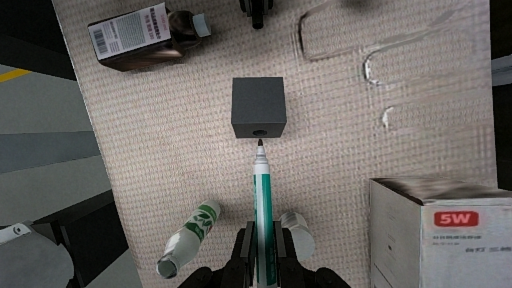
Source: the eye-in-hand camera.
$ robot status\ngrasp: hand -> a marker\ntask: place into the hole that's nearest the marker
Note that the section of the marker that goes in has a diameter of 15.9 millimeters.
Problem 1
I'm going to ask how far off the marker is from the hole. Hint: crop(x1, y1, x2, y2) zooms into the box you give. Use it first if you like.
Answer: crop(220, 100, 320, 200)
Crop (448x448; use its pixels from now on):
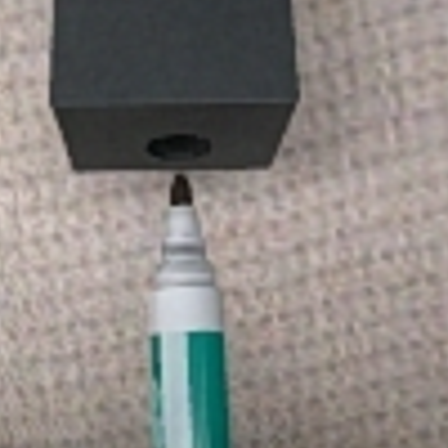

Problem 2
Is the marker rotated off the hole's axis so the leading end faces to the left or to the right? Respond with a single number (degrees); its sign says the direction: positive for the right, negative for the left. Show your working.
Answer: Leading end at [179, 174]
50 mm back along its center line: [190, 405]
If it were straight, that would be at [186, 405]
The difference has a component of 4.4 px to the right
At about 4.91 px/mm, that's 4.4 / 4.91 = 0.9 mm
Its back end leans asin(0.9 / 50) = 1° that way, so its leading end points to the left
Answer: -1
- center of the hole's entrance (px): [179, 148]
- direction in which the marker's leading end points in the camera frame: [-0.04, -0.96, 0.29]
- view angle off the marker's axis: 71°
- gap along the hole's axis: 10.7 mm
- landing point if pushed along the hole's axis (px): [178, 130]
